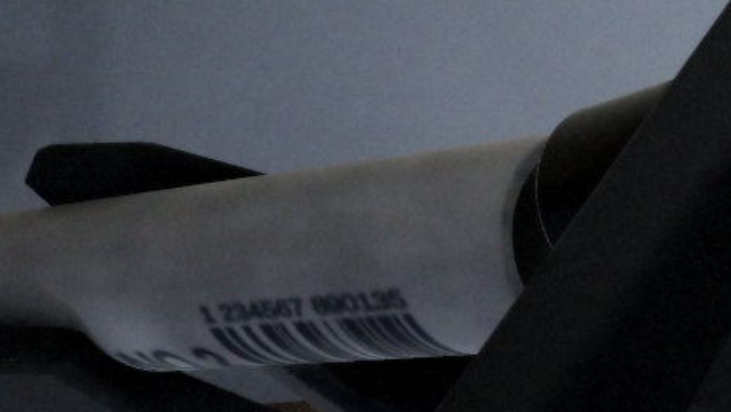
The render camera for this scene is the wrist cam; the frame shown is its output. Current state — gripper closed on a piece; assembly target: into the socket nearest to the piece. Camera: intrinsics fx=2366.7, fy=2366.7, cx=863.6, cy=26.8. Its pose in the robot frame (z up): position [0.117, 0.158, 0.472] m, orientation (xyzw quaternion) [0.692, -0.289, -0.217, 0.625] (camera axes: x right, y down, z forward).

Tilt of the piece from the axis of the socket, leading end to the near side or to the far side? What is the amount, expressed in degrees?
0°

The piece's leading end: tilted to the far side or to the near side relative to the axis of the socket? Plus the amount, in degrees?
0°

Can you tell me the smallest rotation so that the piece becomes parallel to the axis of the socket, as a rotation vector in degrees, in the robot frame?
[0, -6, 0]

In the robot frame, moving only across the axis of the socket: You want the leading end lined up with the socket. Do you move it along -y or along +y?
-y

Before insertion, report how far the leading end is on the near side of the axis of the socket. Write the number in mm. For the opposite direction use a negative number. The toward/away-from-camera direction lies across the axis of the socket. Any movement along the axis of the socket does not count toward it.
+3.9

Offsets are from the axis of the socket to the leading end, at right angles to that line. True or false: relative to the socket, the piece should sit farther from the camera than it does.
True

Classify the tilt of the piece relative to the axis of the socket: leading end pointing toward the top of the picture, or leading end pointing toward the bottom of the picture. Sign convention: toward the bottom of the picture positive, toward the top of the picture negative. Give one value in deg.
+6
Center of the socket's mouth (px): [586, 237]
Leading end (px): [605, 202]
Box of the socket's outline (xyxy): [514, 146, 654, 330]
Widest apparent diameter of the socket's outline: 187 px
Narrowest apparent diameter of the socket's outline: 139 px
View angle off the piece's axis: 43°
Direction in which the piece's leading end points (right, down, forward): [-0.73, 0.23, 0.64]
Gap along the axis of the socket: 6.5 mm
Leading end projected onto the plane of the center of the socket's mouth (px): [536, 210]
